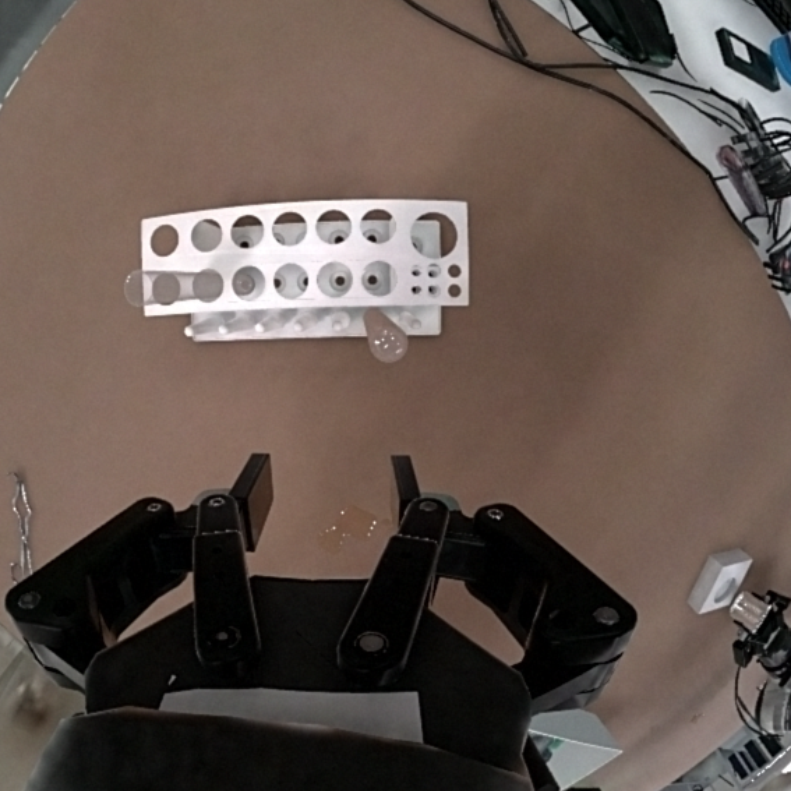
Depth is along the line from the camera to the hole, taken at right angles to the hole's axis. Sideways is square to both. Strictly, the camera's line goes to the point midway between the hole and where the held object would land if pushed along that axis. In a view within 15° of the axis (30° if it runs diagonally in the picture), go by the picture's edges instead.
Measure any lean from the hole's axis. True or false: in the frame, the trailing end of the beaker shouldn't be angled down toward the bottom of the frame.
False

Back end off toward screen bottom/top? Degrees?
Toward screen top, 9°

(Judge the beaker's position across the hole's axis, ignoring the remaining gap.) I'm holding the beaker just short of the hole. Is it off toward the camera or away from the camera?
It's off away from the camera.

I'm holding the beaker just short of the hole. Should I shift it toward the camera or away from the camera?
I should shift it toward the camera.

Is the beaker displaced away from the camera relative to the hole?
Yes

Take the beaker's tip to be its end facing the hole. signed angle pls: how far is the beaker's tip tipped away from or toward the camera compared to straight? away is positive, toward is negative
-13°
